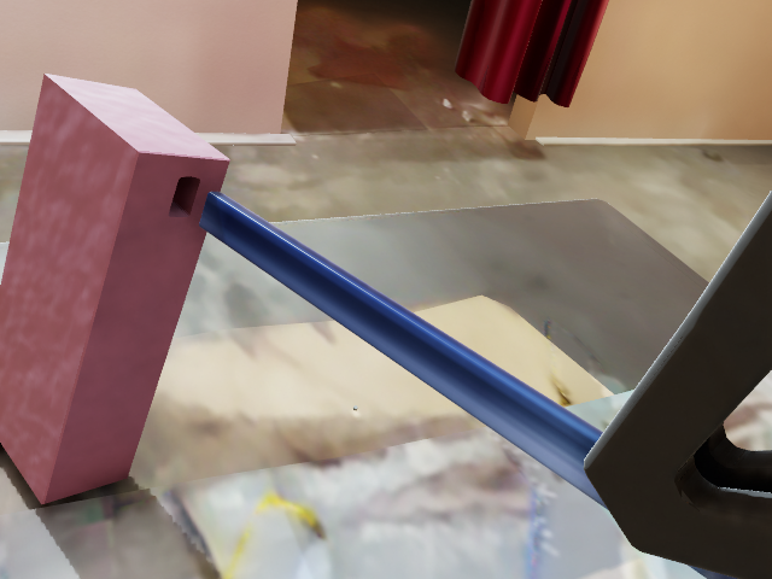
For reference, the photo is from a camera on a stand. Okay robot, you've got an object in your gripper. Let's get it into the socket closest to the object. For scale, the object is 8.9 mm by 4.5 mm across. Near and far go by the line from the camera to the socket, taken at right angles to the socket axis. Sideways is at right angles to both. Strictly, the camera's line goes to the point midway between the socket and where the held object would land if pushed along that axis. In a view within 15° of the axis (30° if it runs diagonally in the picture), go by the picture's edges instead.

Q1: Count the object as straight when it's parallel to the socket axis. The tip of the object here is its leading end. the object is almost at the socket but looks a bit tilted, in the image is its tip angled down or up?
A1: its tip is angled down.

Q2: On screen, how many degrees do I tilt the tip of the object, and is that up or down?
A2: 4°, up

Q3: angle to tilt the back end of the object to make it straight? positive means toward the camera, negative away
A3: -4°

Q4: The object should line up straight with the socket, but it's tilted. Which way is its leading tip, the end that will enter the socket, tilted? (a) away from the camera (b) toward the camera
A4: a

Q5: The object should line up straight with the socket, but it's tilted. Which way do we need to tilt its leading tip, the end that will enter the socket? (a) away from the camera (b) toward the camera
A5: b

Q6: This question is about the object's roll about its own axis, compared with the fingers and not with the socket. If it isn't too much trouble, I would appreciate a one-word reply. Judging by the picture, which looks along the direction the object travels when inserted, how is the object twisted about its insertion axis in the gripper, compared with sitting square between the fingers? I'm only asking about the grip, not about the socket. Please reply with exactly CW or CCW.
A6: CW

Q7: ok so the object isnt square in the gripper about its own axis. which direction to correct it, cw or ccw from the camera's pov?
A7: ccw

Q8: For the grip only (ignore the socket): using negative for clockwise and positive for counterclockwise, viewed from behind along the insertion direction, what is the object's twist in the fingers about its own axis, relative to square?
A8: -18°

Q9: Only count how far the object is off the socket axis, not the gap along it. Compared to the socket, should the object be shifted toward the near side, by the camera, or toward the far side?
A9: Toward the near side, 4 mm.
